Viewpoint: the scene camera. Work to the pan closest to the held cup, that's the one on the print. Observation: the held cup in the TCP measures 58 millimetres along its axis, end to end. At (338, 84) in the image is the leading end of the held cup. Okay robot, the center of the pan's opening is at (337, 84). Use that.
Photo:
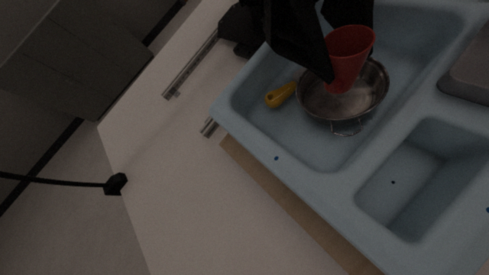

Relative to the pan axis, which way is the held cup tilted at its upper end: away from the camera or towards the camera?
away
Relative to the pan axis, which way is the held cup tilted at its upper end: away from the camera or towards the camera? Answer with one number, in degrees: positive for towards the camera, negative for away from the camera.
-3
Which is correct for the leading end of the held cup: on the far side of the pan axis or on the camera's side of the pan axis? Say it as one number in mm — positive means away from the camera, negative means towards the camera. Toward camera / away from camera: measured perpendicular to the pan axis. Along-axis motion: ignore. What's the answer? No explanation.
-2
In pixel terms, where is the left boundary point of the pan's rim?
(297, 85)
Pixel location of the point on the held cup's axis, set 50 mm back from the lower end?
(345, 48)
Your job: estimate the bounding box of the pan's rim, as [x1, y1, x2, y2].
[297, 54, 386, 118]
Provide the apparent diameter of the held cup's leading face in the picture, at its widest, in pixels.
29 px
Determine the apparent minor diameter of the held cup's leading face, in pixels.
20 px
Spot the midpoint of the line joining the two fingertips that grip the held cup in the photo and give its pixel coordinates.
(351, 68)
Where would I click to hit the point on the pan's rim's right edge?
(386, 83)
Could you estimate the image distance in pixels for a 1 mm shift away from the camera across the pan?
0.7
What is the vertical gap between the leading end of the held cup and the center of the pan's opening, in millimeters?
3 mm
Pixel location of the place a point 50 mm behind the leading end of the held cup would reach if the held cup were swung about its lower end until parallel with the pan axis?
(343, 50)
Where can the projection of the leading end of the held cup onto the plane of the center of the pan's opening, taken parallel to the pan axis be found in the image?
(337, 85)
